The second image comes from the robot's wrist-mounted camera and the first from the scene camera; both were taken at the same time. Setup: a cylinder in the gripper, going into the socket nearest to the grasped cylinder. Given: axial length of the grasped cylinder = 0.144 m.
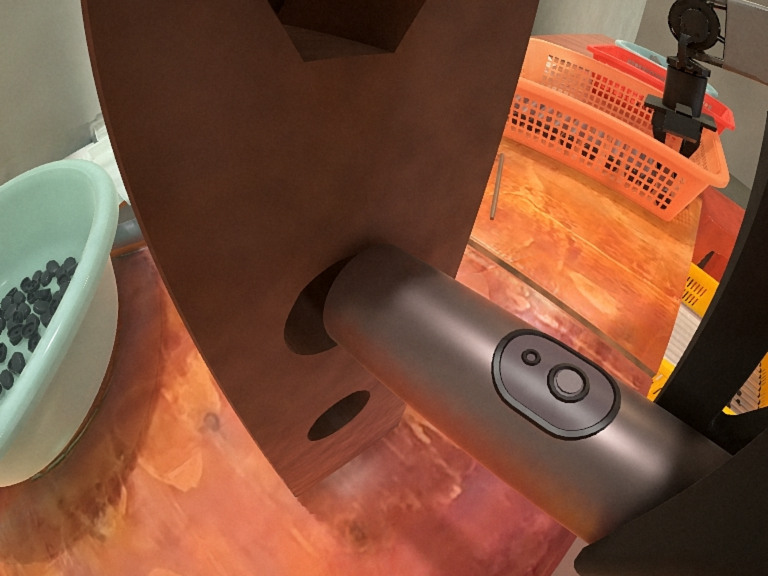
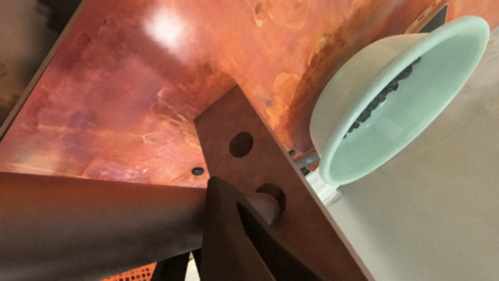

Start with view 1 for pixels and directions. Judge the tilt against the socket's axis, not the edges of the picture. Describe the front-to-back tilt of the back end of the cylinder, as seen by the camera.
Leaning toward the camera

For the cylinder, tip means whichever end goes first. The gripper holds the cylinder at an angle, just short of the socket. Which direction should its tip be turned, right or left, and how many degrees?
Right, 7 degrees

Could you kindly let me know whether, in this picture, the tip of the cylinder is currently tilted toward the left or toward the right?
The tip is tilted toward the left.

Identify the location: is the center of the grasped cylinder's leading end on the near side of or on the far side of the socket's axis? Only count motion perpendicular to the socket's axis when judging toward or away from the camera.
near side

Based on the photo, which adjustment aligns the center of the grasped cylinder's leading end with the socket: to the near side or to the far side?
far side
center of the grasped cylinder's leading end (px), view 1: (369, 295)
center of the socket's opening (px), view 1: (340, 307)
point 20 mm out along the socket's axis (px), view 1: (403, 375)
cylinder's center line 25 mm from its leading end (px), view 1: (469, 367)
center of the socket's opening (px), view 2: (268, 201)
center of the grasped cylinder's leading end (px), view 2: (265, 209)
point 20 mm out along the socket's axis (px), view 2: (256, 195)
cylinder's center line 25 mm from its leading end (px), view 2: (250, 210)
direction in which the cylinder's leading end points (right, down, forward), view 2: [0.44, 0.27, 0.85]
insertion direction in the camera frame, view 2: [0.49, 0.43, 0.76]
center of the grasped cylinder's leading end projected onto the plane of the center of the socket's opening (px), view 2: (267, 209)
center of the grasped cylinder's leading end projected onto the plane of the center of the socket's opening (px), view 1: (356, 283)
